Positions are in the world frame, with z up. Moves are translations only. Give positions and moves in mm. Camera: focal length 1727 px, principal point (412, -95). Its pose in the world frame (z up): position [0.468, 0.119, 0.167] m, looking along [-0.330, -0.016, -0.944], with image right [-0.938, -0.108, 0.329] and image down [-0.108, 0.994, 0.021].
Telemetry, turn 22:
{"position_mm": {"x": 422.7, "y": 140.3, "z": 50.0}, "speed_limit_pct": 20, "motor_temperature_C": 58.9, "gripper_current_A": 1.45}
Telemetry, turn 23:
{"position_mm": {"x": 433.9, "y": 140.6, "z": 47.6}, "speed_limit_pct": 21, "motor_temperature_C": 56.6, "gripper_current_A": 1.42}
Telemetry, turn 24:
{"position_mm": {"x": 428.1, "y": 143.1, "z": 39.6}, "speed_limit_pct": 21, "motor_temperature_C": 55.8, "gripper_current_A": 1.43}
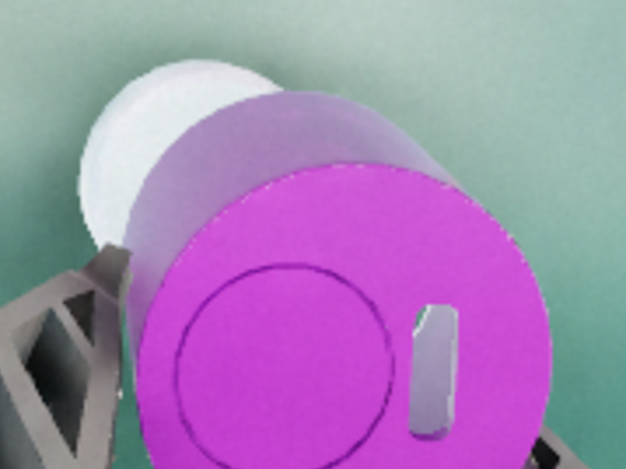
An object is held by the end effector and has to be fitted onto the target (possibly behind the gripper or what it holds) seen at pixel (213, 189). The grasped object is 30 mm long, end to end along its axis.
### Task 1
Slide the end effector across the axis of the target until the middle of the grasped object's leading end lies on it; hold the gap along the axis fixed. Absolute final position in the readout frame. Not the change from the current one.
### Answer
{"x": 429.5, "y": 141.8, "z": 39.6}
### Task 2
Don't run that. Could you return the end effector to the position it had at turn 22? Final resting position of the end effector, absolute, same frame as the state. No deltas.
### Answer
{"x": 422.7, "y": 140.3, "z": 50.0}
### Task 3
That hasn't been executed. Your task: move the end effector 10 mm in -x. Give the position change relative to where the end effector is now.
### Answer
{"x": -10.0, "y": 0.0, "z": 0.0}
